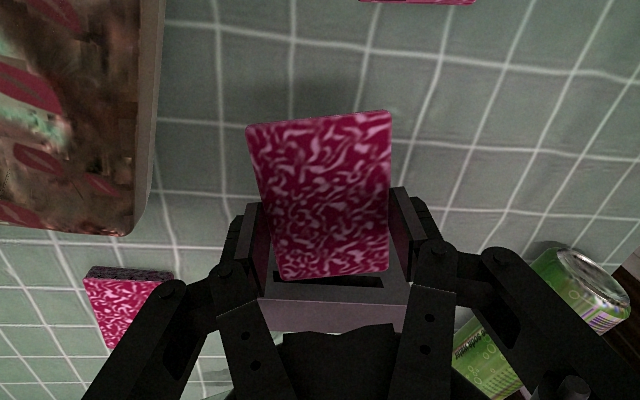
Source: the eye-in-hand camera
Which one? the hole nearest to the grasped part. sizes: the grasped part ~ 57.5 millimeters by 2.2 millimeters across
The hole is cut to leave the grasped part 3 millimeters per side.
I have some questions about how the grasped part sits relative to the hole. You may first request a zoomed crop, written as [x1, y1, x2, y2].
[230, 90, 530, 390]
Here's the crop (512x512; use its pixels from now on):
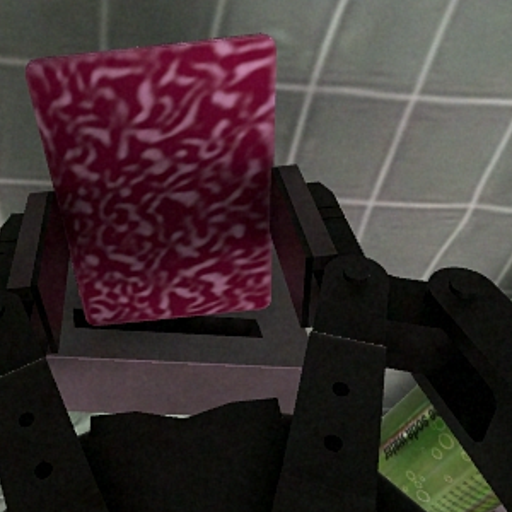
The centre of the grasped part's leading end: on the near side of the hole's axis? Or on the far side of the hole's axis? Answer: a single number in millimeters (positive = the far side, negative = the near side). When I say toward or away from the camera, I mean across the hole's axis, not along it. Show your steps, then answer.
Leading end at (177, 317), hole at (168, 323)
Gap along the axis ≈ 10.3 mm
Pushed straight in, it lands at (171, 338)
Its miss has a component of 14.3 px to the near side
Scale that way ≈ 2.34 px/mm
Offset = 14.3 / 2.34 = 6.1 mm
=> -6.1
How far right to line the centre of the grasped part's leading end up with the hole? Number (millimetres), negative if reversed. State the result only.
-2.1
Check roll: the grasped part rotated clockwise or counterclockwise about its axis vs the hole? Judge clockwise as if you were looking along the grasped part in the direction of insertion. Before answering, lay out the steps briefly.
Across its leading end, its midline runs from (89, 326) to (265, 308)
Matched to the hole, that would run from (89, 327) to (265, 306)
So it's rolled about 2° clockwise
=> Clockwise
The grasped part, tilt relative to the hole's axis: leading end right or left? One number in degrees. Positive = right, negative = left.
15
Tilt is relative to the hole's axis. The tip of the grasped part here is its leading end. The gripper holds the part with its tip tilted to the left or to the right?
The tip is tilted to the right.
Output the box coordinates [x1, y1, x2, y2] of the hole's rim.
[72, 308, 263, 338]
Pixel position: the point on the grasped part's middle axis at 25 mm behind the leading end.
(170, 257)
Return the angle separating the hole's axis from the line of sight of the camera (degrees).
42
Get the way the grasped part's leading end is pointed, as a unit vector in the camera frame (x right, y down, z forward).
[0.10, 0.81, 0.57]
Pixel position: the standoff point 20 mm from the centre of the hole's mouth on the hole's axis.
(180, 280)
